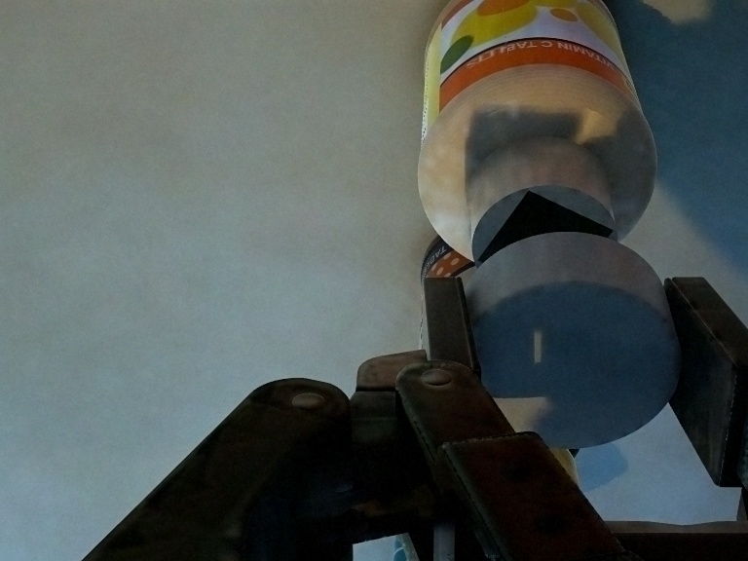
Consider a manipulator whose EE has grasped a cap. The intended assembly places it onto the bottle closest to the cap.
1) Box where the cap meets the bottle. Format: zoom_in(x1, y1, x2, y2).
zoom_in(390, 90, 730, 430)
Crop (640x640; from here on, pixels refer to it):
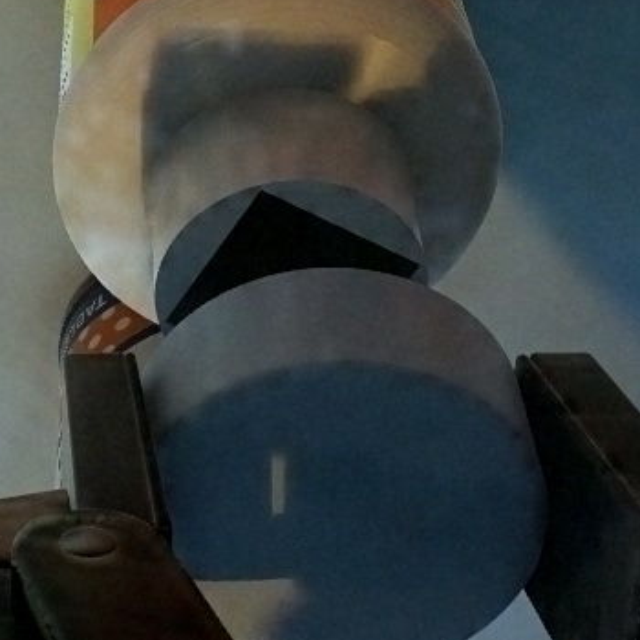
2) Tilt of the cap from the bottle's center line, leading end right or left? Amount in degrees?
right, 1.1°
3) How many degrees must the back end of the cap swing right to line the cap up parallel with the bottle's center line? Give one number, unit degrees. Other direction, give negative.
1.1
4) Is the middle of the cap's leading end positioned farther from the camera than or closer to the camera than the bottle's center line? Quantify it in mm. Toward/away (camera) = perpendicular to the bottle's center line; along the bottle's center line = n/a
closer, 1.7 mm
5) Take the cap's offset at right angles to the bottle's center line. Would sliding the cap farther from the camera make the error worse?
No
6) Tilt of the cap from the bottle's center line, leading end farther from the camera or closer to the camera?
farther
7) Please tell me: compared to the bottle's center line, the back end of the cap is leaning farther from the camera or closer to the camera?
closer
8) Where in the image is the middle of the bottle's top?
(290, 294)
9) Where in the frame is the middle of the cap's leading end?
(322, 431)
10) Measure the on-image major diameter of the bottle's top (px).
275 px
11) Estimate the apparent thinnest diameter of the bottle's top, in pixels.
215 px
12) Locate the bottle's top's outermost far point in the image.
(303, 397)
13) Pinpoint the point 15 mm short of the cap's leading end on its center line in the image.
(332, 528)
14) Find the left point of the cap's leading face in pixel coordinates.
(131, 451)
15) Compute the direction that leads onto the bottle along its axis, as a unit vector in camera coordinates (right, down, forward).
[0.07, -0.63, 0.77]
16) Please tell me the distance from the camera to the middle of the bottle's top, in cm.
19.8 cm
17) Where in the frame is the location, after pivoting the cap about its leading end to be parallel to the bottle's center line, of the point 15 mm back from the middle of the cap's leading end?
(336, 536)
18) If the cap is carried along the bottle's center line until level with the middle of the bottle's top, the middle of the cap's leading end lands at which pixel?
(301, 281)
